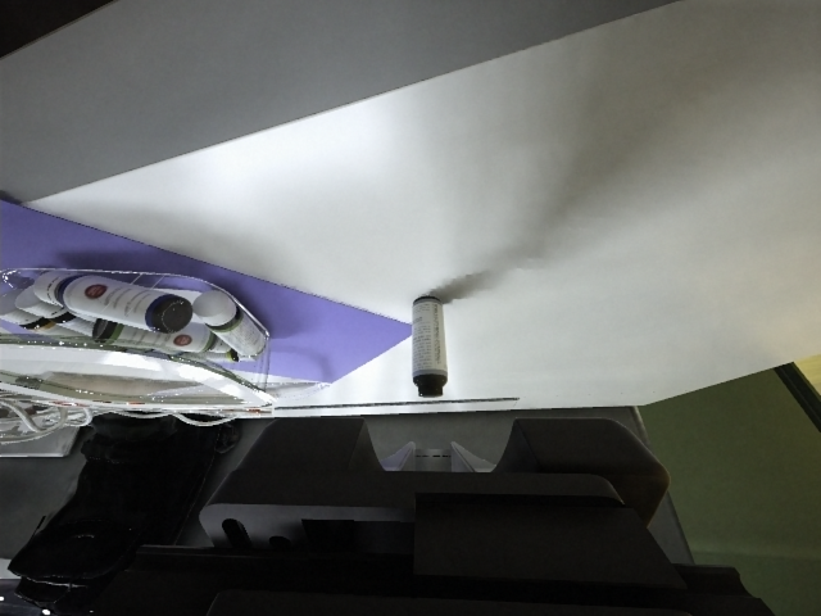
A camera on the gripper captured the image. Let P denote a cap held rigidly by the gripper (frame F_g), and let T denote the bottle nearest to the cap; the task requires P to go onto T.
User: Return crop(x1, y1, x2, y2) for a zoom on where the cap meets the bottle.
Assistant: crop(370, 360, 500, 490)
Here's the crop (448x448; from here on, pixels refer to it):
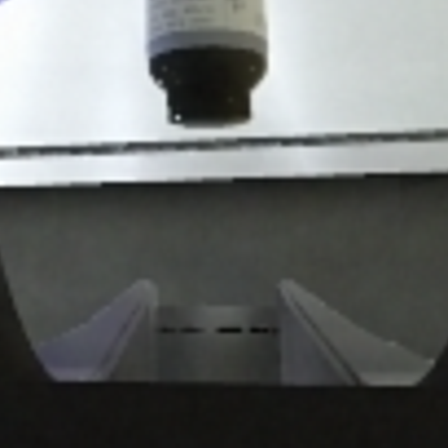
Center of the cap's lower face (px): (216, 307)
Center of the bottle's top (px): (209, 119)
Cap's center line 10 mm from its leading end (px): (218, 377)
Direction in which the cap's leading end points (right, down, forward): [0.01, -0.86, 0.51]
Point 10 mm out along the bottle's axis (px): (212, 177)
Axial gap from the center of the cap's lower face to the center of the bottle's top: 31 mm
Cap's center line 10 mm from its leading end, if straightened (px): (219, 377)
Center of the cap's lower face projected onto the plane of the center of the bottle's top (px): (209, 118)
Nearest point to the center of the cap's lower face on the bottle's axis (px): (216, 307)

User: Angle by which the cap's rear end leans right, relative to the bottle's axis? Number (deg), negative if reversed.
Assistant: -1

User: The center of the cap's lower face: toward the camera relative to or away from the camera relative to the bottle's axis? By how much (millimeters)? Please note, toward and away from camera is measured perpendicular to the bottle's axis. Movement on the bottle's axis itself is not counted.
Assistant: Can't tell exactly from this view: somewhere between 4 mm toward and 13 mm away. A closer look or another angle would help.
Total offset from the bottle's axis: 2 mm
